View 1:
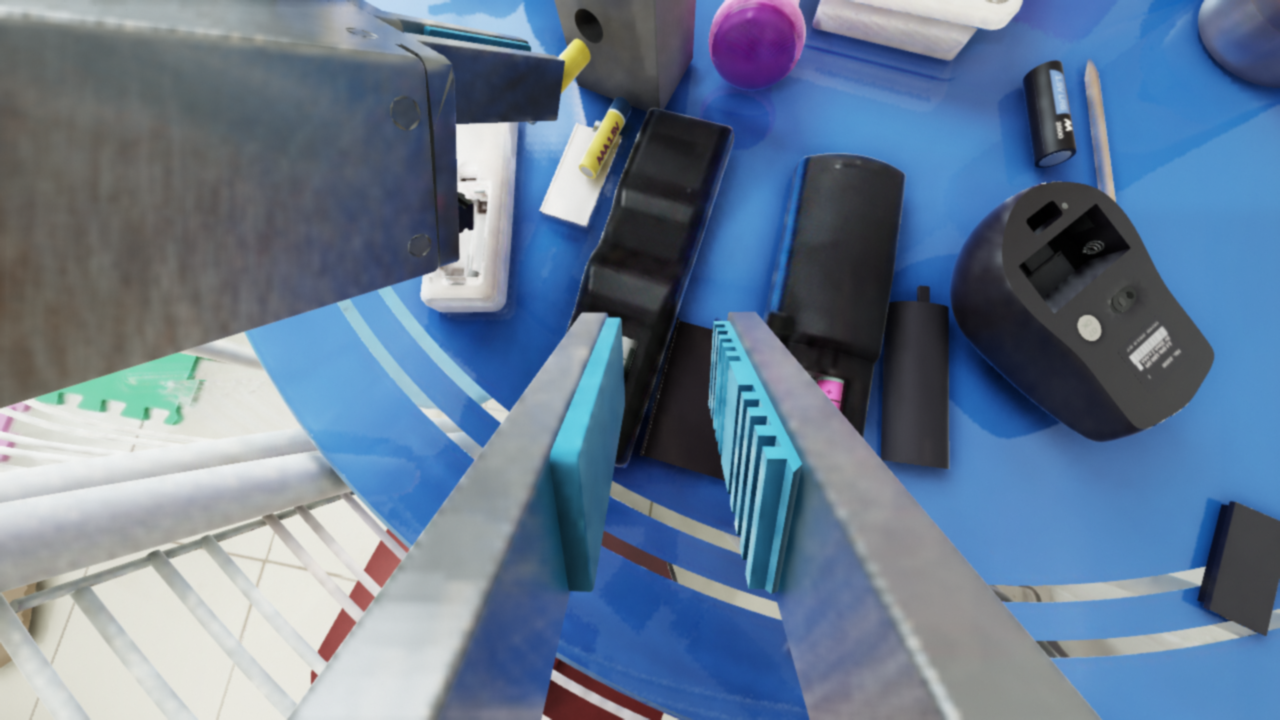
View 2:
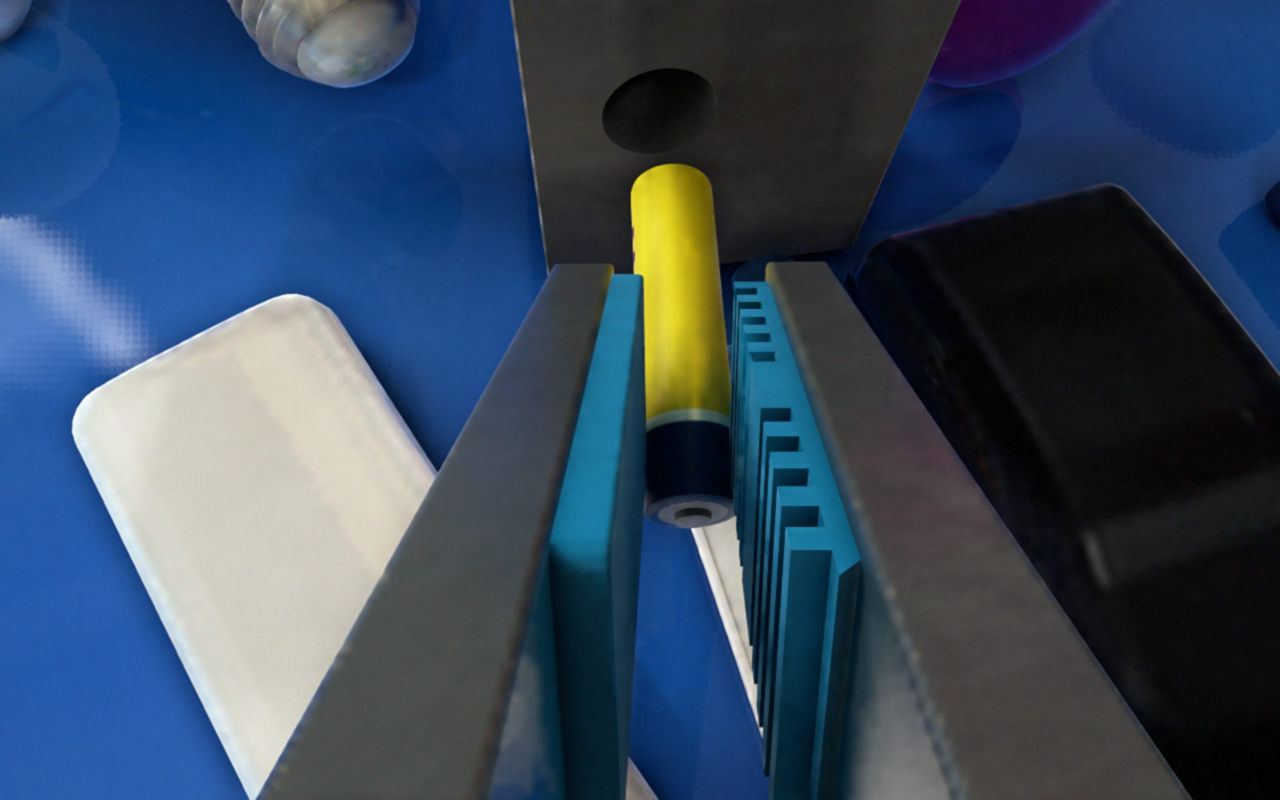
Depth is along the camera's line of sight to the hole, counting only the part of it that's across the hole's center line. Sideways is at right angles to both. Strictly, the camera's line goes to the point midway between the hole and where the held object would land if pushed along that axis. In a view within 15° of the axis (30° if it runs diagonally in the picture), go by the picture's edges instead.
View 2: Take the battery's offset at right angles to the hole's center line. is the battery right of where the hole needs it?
no
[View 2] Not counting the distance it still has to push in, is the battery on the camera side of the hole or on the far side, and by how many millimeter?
On the far side, 4.0 mm.
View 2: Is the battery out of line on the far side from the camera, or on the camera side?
On the far side from the camera, 4.0 mm.
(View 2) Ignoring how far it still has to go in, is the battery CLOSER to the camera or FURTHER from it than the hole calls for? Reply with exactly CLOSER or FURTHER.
FURTHER
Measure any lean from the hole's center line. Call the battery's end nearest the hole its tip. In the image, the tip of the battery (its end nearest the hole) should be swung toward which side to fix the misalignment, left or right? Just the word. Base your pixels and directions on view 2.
left
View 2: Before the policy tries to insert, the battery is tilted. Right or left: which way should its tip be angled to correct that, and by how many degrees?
Left, 6 degrees
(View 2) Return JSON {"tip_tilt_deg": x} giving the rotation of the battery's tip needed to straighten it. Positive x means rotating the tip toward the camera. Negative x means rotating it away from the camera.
{"tip_tilt_deg": 4}
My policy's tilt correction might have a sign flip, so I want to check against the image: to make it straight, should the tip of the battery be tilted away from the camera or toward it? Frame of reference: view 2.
The tip should be tilted toward the camera.
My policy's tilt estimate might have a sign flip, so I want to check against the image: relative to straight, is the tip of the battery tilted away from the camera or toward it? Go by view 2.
The tip is tilted away from the camera.
